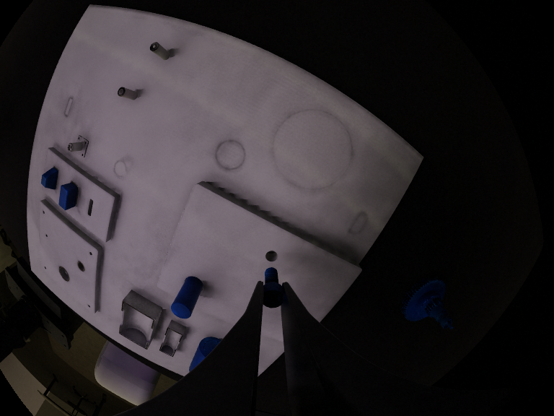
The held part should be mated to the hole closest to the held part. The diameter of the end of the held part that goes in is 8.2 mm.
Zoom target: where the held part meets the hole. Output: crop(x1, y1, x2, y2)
crop(220, 220, 320, 320)
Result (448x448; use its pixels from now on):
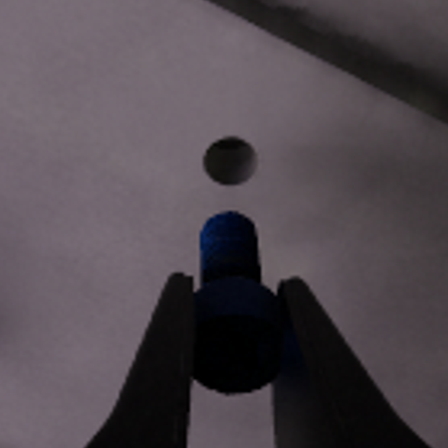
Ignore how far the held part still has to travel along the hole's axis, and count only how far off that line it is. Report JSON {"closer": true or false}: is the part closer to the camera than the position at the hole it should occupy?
{"closer": true}
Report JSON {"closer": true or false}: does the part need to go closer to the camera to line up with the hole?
{"closer": false}
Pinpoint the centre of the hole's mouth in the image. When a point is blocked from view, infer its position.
[231, 162]
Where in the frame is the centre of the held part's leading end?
[228, 233]
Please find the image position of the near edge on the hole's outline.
[230, 138]
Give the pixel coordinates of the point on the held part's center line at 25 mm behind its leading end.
[233, 339]
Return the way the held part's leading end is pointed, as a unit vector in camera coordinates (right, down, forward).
[-0.05, -0.26, 0.97]
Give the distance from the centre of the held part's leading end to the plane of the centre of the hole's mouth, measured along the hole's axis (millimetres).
28.2 mm
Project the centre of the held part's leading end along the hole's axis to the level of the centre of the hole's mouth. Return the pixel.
[226, 144]
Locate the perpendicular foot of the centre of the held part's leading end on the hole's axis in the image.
[233, 252]
